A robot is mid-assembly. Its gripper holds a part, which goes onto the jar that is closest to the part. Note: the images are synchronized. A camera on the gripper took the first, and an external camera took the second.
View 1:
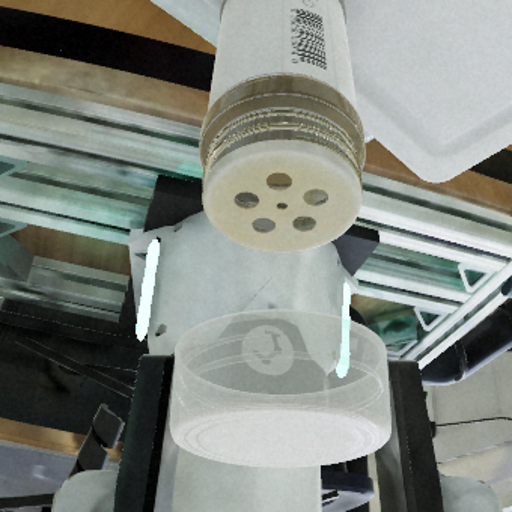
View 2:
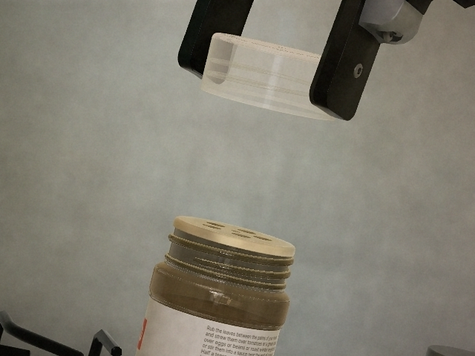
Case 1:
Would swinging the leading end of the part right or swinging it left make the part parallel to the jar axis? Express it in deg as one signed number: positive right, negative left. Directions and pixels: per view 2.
-1

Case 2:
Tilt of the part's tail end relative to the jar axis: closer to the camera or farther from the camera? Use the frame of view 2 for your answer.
closer

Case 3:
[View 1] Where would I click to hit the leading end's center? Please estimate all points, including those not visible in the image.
(280, 359)

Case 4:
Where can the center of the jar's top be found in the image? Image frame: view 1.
(282, 207)

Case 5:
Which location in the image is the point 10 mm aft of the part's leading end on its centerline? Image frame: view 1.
(280, 404)

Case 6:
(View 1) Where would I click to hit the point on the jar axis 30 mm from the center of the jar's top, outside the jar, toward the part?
(281, 312)

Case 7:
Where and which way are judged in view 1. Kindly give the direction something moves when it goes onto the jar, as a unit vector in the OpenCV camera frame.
[0.02, -0.81, 0.59]

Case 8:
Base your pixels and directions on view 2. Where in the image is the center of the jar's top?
(235, 230)

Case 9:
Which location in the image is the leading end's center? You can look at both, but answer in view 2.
(267, 104)

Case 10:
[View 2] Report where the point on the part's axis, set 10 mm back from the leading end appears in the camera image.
(275, 73)

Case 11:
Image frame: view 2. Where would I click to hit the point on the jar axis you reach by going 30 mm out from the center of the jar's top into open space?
(259, 139)

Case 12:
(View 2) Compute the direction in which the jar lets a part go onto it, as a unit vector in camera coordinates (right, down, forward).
[-0.25, 0.97, 0.08]

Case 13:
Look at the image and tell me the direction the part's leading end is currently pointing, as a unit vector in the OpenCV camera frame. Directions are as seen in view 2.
[-0.23, 0.97, 0.11]

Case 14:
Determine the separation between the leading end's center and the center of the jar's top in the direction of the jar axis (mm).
41.3

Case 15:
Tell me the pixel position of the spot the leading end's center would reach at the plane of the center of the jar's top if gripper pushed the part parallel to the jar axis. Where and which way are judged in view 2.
(235, 230)

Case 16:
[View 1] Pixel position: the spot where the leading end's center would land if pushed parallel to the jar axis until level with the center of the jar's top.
(281, 207)

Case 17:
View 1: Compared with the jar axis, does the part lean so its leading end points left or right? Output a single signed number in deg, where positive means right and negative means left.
0
